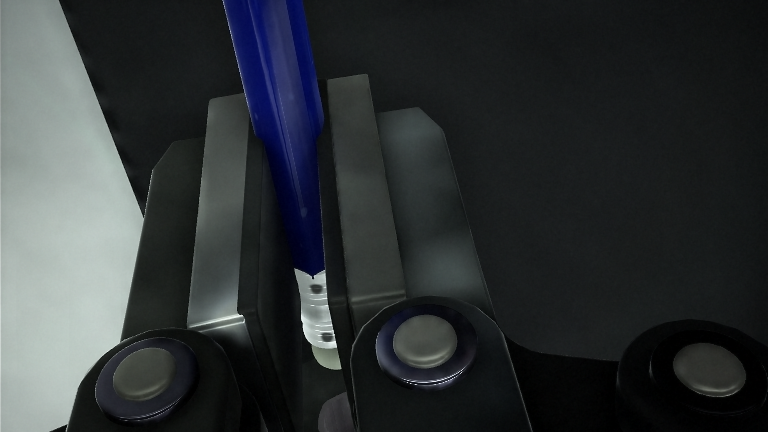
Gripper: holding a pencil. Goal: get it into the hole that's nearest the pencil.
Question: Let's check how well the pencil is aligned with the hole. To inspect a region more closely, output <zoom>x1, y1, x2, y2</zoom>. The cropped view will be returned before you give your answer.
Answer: <zoom>140, 72, 500, 432</zoom>
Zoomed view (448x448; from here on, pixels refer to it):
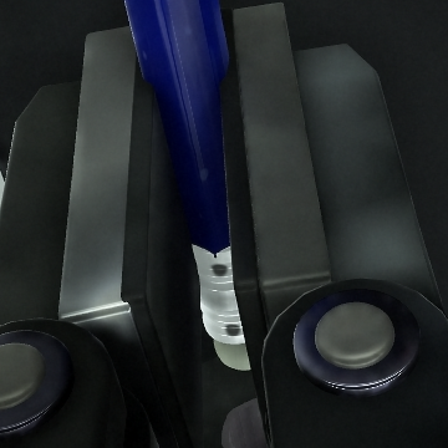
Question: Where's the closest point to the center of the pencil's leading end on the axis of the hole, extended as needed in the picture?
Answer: (257, 379)
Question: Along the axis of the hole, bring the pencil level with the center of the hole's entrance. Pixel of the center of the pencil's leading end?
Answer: (258, 406)
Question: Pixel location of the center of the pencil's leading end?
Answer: (248, 359)
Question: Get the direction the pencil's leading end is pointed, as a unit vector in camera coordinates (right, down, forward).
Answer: [0.12, 0.80, 0.59]
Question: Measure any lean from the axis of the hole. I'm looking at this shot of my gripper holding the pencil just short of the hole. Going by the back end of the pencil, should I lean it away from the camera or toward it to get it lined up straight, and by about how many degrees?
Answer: Away from the camera, 4.9°
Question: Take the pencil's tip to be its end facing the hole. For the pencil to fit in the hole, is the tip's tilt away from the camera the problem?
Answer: Yes
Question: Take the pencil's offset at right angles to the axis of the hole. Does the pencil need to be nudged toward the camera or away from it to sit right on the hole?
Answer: Toward it
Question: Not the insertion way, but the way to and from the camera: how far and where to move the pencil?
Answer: 3 mm closer to the camera
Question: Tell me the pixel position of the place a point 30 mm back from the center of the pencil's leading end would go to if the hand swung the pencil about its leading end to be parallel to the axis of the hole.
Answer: (194, 97)
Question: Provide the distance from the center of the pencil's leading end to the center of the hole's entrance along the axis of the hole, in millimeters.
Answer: 7 mm
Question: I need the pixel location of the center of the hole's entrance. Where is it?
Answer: (267, 427)
